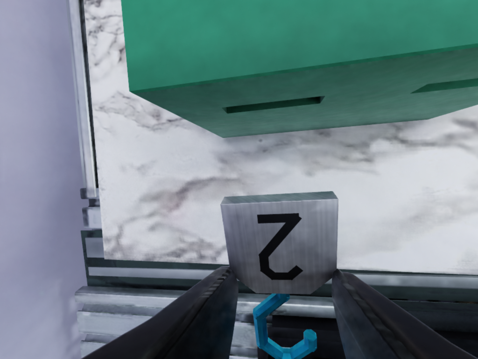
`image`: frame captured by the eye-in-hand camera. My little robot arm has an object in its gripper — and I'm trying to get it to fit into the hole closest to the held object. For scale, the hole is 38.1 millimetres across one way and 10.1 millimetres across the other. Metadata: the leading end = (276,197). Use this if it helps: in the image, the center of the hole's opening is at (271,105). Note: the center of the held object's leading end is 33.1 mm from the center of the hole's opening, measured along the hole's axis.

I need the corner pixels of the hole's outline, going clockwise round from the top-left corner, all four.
(221,107), (325,95), (320,103), (227,113)

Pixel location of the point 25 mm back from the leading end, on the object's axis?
(281,266)

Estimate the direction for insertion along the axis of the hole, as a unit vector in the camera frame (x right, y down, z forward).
[-0.07, -1.00, -0.06]

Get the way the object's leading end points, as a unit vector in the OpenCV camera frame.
[-0.11, -0.95, -0.30]

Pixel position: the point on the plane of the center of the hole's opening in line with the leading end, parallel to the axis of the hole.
(270,85)

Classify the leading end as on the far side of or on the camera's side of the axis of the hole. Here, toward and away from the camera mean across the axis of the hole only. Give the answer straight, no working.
camera's side

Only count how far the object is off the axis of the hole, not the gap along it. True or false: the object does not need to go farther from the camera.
False

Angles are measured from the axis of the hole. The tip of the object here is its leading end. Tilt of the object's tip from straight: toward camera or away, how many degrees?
Toward, 15°

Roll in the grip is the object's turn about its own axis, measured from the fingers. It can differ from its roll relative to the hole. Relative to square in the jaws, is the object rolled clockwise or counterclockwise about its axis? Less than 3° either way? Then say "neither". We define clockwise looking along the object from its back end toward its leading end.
neither
